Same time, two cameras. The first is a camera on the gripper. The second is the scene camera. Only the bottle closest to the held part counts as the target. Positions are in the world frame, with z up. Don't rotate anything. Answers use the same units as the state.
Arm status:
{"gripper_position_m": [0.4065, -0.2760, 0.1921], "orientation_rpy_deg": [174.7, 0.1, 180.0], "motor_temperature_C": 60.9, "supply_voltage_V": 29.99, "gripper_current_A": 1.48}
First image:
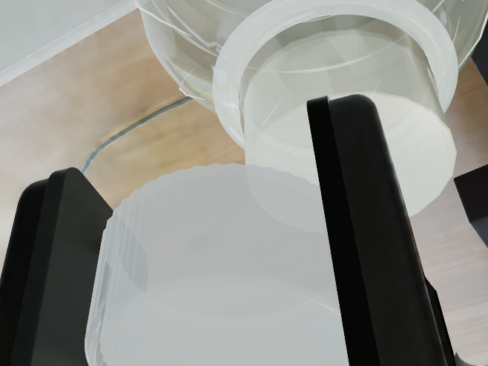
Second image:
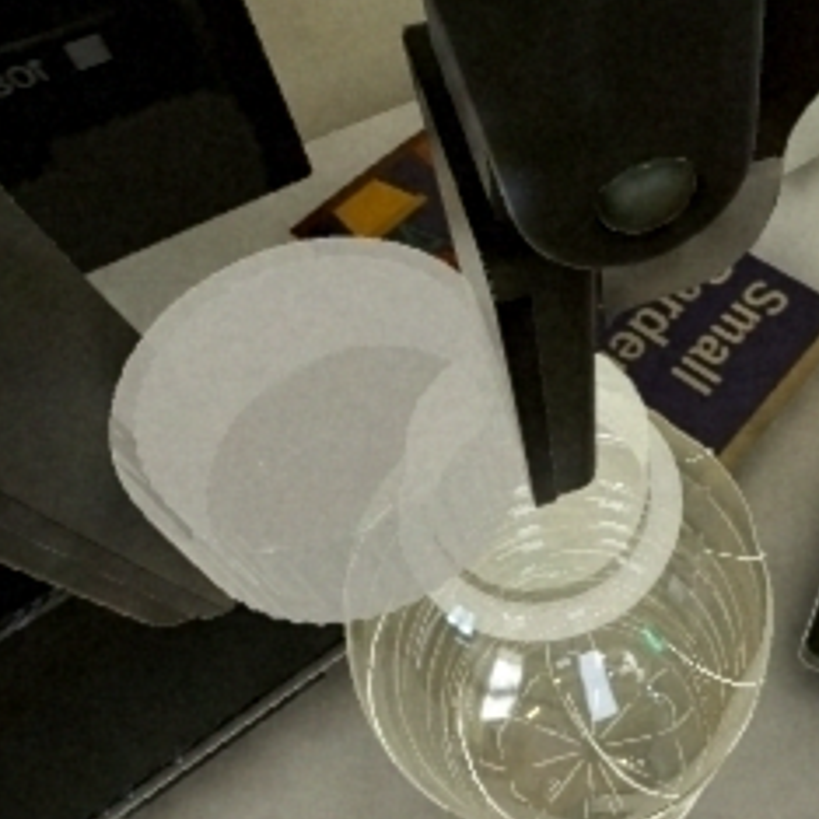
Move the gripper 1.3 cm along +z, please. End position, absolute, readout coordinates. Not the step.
[0.4065, -0.2760, 0.2051]
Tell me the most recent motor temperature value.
60.9 C
